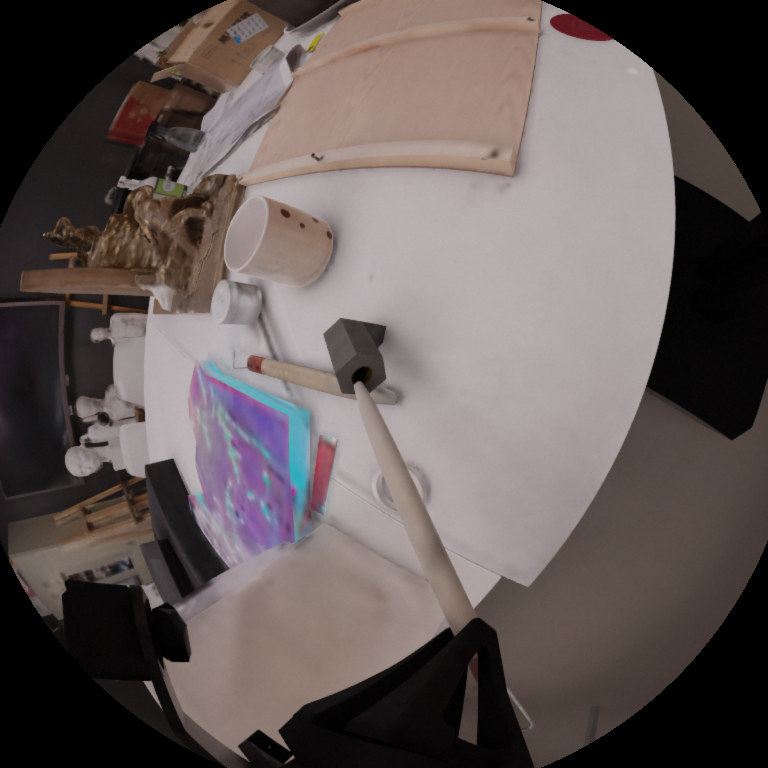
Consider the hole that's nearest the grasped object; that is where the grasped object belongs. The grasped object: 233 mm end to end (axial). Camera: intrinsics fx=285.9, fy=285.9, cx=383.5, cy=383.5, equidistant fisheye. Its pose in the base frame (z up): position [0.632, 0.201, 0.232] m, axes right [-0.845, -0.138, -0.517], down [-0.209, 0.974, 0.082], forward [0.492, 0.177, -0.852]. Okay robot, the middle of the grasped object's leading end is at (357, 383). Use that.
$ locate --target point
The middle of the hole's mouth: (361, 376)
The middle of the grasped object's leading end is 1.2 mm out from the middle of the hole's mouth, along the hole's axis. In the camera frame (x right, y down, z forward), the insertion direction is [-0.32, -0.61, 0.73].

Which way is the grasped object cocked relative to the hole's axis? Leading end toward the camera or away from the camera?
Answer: toward
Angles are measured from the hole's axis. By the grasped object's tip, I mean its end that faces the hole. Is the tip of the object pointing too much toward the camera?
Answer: Yes
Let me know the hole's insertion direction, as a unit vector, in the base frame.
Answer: [0.75, -0.42, -0.51]
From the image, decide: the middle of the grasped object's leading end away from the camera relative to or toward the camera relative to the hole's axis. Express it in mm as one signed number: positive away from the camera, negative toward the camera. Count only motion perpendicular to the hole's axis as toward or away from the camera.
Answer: +4.1
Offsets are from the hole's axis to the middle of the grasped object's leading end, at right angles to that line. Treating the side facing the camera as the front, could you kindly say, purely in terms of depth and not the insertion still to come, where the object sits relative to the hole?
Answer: Behind it
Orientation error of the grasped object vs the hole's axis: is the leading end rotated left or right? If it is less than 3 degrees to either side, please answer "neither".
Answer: neither
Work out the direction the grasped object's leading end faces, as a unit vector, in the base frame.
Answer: [0.75, -0.49, -0.43]
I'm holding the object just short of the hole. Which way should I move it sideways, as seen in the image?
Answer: Right.
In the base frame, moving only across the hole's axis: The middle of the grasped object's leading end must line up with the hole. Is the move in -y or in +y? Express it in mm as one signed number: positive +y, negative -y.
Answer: -5.5
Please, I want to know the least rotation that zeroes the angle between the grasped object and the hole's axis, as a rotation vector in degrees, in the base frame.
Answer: [4, 3, 3]
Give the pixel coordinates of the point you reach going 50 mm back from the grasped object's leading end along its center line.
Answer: (382, 441)
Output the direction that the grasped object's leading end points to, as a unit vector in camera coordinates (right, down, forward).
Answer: [-0.34, -0.68, 0.65]
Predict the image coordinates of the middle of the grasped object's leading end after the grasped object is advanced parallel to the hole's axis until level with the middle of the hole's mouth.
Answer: (357, 382)
